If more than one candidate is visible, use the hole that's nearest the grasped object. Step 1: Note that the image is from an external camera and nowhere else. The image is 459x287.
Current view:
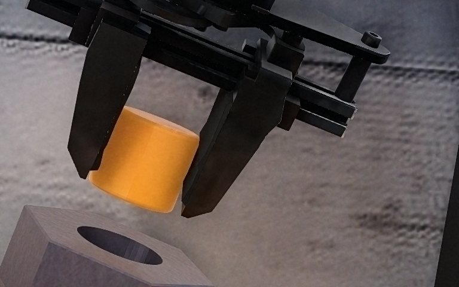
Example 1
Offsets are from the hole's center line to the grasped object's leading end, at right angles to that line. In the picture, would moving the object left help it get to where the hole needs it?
No
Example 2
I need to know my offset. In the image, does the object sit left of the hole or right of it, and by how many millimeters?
Left of it, 3 mm
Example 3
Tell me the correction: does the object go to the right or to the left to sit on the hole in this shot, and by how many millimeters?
To the right, 3 millimeters
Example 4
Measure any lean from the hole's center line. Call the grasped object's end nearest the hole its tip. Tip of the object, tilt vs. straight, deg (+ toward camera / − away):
3°
